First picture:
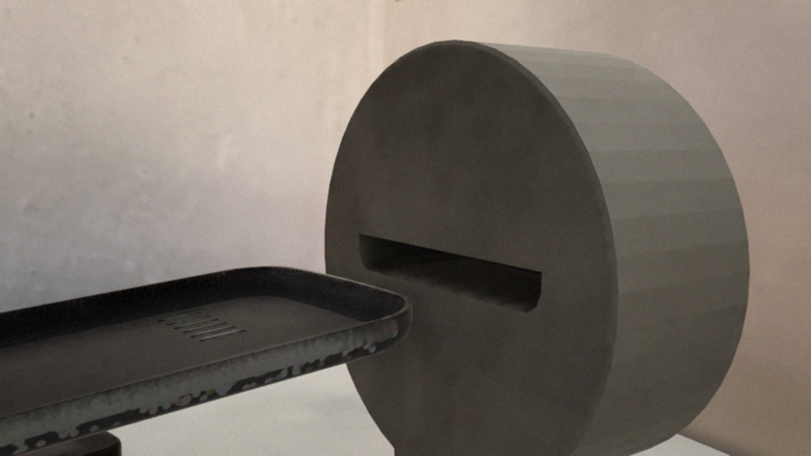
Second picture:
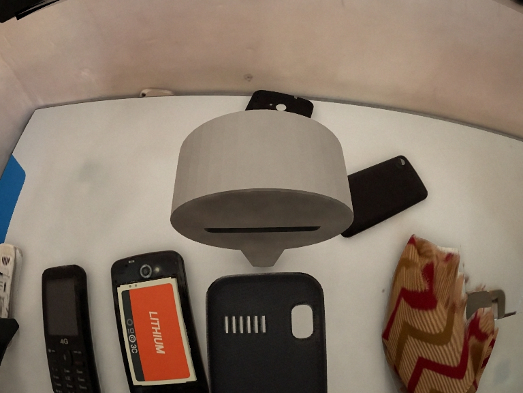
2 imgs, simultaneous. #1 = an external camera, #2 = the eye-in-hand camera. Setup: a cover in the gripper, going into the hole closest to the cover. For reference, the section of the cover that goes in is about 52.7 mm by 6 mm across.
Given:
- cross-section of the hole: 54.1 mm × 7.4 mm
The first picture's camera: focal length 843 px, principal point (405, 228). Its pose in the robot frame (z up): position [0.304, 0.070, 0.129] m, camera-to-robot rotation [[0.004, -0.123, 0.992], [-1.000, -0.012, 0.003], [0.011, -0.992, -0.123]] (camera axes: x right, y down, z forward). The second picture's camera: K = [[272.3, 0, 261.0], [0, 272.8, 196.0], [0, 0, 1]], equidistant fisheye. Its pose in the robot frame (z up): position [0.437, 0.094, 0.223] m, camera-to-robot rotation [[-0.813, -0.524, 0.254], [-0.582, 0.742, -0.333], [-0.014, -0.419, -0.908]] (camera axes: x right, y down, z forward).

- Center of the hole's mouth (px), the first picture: (437, 269)
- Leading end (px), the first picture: (349, 293)
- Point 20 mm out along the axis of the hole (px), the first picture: (347, 280)
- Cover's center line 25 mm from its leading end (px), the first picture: (216, 323)
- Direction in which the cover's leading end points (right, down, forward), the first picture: [0.79, -0.15, 0.59]
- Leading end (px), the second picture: (263, 273)
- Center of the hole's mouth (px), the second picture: (262, 230)
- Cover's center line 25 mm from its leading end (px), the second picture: (265, 327)
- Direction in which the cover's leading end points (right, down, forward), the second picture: [-0.04, -0.94, 0.34]
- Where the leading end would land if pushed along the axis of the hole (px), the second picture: (262, 231)
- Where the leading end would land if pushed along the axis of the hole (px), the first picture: (438, 281)
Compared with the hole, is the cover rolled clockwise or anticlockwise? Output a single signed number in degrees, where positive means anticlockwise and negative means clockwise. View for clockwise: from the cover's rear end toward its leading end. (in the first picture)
0.9
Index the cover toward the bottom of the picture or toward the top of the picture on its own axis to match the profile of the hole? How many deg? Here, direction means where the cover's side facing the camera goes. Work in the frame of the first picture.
0.9 deg down
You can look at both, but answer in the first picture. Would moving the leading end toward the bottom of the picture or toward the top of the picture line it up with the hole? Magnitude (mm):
2.2 mm up
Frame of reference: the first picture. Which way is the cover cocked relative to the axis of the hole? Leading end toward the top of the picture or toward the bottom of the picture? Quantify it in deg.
4.9 deg up
